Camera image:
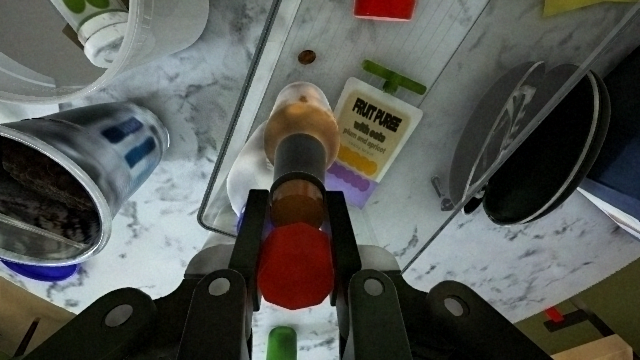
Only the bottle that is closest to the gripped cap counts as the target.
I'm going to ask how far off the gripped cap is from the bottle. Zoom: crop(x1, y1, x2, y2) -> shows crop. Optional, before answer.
crop(220, 140, 360, 280)
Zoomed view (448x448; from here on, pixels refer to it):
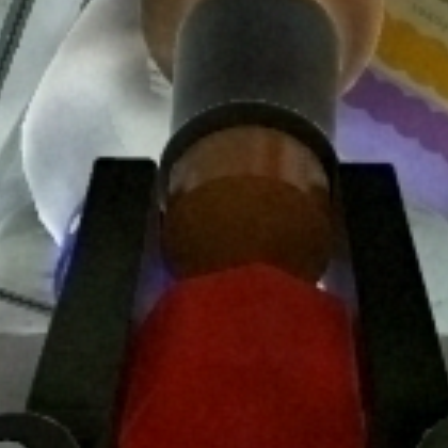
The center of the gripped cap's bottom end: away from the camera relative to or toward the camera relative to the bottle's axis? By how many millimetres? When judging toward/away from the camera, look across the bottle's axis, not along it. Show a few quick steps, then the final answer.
Leading end at [247, 357], bottle at [247, 246]
Gap along the axis ≈ 12.9 mm
Pushed straight on, it lands at [249, 279]
Its miss has a component of 32.4 px away from the camera
Scale that way ≈ 6.72 px/mm
Offset = 32.4 / 6.72 = 4.8 mm
Answer: Away, 4.8 mm
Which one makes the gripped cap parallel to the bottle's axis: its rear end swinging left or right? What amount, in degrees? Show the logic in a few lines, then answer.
Leading end at [247, 357]
10 mm back along its center line: [247, 429]
If it were straight, that would be at [246, 434]
The difference has a component of 1.0 px right
At about 10.52 px/mm, that's 1.0 / 10.52 = 0.1 mm
Its rear end leans asin(0.1 / 10) = 1° that way, so its leading end points left
Answer: Left, 1°
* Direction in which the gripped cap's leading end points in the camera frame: [-0.07, -0.43, 0.90]
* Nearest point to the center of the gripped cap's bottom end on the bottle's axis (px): [245, 323]
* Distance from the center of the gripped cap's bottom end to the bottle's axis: 4.8 mm
